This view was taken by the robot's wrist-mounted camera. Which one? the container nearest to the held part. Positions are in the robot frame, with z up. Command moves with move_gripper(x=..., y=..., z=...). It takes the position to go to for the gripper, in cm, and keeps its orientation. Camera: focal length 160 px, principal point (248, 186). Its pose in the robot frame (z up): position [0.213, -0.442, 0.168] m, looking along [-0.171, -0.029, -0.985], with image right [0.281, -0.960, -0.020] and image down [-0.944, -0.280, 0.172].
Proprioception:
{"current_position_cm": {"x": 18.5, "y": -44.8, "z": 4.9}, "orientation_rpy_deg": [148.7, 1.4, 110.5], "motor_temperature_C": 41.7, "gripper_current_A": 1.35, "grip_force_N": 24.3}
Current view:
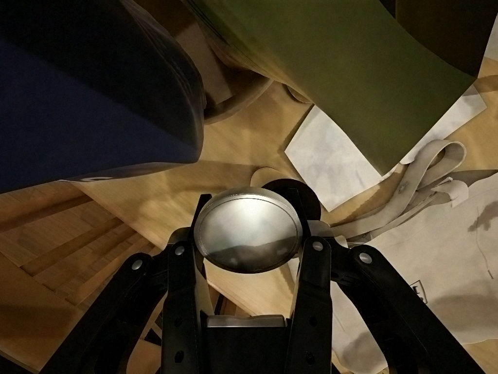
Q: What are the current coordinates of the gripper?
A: {"x": 18.5, "y": -44.8, "z": 4.9}
